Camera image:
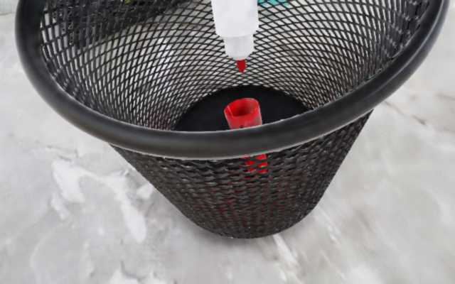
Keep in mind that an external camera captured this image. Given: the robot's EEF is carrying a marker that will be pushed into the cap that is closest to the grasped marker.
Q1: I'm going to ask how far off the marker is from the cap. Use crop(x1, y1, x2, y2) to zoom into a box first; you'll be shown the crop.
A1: crop(150, 0, 330, 180)
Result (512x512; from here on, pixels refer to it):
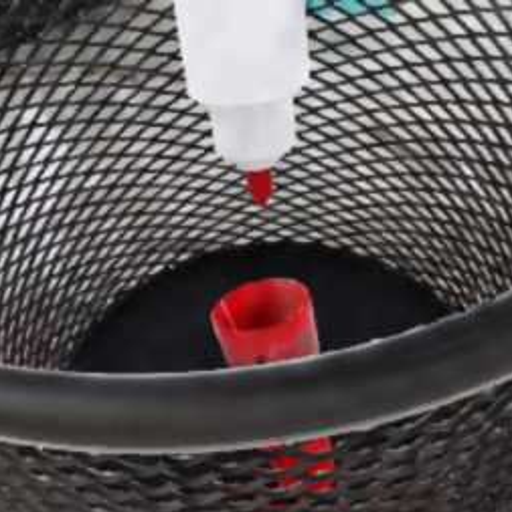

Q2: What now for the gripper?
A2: Tilt the marker's tail end 7 degrees left, pivoting on its leading end. Move the marker 3.6 mm left and 3.8 mm to the far side. Then guide it straight in.
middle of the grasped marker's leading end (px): (262, 205)
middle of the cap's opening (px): (259, 304)
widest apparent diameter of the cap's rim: 91 px
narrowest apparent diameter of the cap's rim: 45 px
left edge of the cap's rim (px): (215, 316)
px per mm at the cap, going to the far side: 3.6
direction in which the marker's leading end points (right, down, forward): [0.14, 0.77, 0.62]
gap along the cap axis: 15.8 mm
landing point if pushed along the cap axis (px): (288, 311)
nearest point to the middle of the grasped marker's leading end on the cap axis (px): (231, 201)
